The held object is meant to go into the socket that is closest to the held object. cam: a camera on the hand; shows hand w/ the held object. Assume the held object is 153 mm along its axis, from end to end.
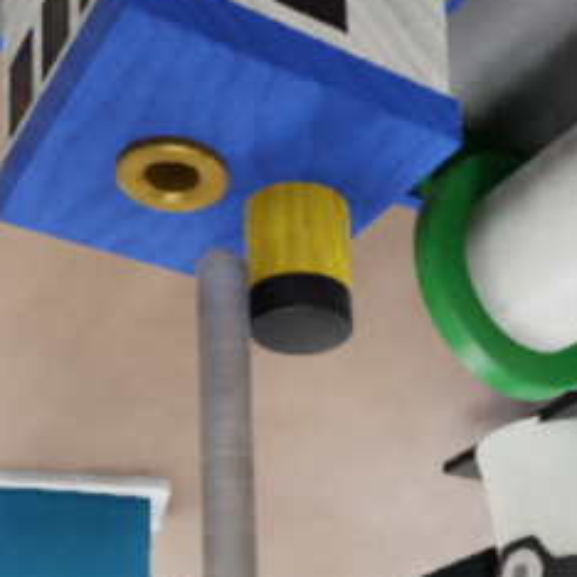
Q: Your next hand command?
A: Swing the held object's rear end 2° farther from the camera, pivoting on its leading end. Move the held object 7.3 mm left and 3.4 mm closer to the camera. Then push it straight in.

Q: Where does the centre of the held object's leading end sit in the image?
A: (221, 256)

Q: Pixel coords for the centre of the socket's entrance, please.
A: (172, 182)

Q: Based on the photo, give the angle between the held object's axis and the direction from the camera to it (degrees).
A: 58

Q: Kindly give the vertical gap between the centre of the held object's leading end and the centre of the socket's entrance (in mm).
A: 9.8

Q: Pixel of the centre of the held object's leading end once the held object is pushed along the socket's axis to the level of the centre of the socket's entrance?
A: (220, 197)

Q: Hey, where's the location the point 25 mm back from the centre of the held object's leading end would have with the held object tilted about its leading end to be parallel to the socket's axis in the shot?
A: (225, 410)
